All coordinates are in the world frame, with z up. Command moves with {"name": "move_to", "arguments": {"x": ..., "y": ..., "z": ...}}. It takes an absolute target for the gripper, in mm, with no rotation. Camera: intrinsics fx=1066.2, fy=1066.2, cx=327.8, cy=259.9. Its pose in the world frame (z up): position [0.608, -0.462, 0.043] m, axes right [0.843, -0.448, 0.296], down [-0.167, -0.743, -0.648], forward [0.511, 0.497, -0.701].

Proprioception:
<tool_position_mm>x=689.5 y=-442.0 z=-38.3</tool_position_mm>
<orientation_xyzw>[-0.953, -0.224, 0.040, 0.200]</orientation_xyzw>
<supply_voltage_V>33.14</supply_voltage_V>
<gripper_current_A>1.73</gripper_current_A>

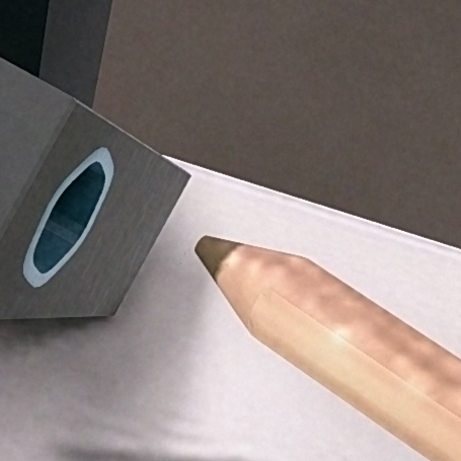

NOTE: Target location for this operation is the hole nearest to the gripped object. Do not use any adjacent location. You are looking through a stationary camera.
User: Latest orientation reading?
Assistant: [-0.953, -0.224, 0.040, 0.200]

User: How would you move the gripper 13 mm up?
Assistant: {"name": "move_to", "arguments": {"x": 689.5, "y": -442.0, "z": -25.3}}

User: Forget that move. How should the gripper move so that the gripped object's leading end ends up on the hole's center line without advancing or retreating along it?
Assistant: {"name": "move_to", "arguments": {"x": 691.7, "y": -440.3, "z": -49.5}}
